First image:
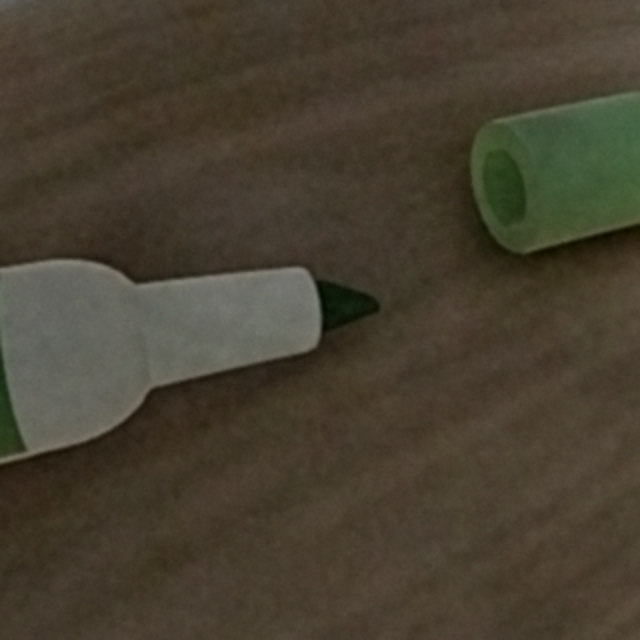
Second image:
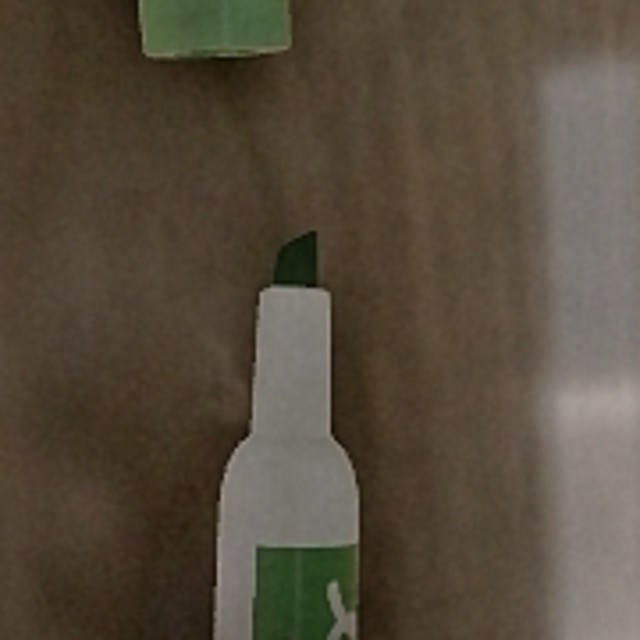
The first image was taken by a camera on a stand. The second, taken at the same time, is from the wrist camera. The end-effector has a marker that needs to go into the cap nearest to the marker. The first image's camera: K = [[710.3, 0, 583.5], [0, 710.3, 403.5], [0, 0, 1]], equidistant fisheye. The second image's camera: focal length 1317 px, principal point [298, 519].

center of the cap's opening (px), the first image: [503, 188]
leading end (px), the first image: [375, 302]
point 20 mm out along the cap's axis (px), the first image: [338, 234]
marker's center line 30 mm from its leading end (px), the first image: [69, 355]
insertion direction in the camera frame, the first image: [0.80, -0.36, 0.48]
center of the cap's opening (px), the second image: [217, 52]
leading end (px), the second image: [303, 231]
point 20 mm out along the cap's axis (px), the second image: [229, 241]
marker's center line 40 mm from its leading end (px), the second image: [294, 581]
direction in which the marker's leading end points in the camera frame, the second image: [0.03, -1.00, -0.10]
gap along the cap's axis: 0.0195 m
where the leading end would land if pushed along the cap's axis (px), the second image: [295, 49]
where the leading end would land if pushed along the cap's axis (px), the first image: [538, 248]
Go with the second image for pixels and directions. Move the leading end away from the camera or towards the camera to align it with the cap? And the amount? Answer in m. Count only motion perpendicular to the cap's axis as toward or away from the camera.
towards, 0.0019 m
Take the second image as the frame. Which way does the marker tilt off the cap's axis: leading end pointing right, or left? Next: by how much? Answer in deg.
right, 4.8°
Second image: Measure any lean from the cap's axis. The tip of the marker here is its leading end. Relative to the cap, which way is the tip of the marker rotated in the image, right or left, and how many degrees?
Right, 4.8 degrees
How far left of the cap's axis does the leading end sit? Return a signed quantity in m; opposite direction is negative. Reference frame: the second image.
-0.0084
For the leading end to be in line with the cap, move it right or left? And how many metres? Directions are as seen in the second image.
left, 0.0084 m
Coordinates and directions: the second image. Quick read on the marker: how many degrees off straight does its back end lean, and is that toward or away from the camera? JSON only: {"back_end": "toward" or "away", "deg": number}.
{"back_end": "toward", "deg": 10.5}
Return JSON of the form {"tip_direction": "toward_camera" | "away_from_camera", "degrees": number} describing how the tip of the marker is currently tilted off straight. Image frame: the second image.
{"tip_direction": "away_from_camera", "degrees": 10.5}
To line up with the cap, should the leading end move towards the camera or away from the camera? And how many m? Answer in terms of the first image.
away, 0.0039 m
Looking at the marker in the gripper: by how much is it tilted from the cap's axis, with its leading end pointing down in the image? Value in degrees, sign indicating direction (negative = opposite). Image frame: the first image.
10.4
